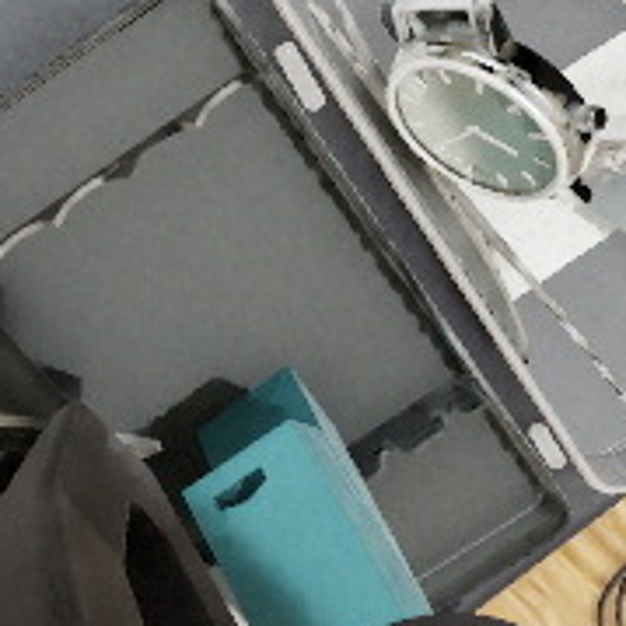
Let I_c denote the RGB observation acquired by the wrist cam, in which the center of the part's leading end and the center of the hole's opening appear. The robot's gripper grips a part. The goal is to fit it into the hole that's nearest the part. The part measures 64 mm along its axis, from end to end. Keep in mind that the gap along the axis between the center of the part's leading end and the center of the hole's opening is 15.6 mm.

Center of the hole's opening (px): (241, 491)
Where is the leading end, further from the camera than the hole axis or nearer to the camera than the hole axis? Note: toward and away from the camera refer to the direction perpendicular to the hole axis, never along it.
Further
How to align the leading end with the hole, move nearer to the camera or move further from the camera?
Nearer
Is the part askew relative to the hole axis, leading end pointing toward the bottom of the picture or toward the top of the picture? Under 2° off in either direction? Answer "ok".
ok
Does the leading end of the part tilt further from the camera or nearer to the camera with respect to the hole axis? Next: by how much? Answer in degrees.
0.1° nearer
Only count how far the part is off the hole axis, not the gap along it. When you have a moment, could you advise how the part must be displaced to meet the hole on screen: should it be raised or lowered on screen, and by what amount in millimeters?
Lowered, 2.3 mm
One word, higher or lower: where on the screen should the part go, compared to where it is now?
lower
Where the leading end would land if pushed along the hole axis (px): (188, 464)
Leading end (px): (141, 455)
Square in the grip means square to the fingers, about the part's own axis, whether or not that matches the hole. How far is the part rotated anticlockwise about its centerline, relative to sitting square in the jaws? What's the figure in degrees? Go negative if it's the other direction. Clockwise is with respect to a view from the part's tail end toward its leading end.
-11.0
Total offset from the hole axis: 8.6 mm
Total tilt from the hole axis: 0.7°
